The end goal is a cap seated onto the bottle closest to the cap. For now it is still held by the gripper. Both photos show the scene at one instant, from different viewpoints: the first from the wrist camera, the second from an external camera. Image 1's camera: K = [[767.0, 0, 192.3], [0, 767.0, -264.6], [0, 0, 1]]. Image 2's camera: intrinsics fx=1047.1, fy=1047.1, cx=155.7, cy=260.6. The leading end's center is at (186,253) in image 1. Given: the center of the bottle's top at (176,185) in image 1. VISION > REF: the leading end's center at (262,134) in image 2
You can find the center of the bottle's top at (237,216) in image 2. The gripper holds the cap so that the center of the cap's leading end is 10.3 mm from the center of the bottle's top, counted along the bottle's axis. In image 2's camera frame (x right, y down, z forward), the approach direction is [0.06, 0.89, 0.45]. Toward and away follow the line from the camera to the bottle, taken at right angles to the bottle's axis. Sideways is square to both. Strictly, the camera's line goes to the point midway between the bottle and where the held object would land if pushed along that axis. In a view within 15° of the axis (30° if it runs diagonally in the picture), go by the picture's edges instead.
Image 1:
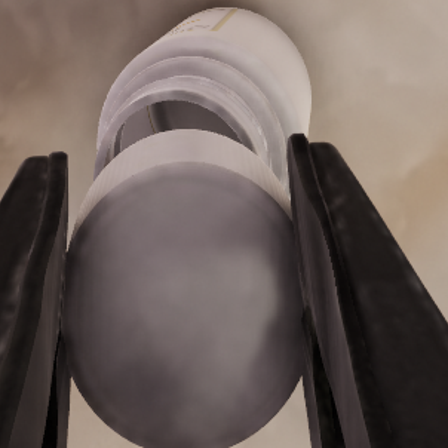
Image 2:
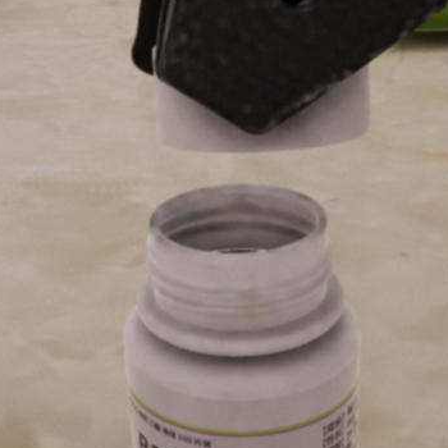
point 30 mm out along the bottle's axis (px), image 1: (117,287)
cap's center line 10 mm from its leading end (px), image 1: (187,293)
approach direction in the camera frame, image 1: [0.18, 0.21, 0.96]
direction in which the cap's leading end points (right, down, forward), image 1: [-0.01, 0.21, 0.98]
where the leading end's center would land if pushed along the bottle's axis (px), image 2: (264,204)
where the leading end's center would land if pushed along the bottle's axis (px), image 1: (200,220)

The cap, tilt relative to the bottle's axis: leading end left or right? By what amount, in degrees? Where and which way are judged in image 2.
1.3 deg right

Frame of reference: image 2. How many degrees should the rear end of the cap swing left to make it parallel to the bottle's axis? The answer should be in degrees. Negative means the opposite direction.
-1.3

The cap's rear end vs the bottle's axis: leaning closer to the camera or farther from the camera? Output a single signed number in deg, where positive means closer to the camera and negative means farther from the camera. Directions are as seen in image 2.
-11.0

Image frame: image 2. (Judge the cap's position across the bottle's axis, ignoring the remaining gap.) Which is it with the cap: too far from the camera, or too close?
Too far from the camera, 4.0 mm.

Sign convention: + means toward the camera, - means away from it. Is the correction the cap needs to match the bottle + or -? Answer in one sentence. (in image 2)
The correction is +.

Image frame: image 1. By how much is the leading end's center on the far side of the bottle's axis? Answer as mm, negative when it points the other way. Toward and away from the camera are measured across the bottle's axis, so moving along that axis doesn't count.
2.1

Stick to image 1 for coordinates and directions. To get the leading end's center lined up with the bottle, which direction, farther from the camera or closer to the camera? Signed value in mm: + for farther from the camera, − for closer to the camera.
-2.1
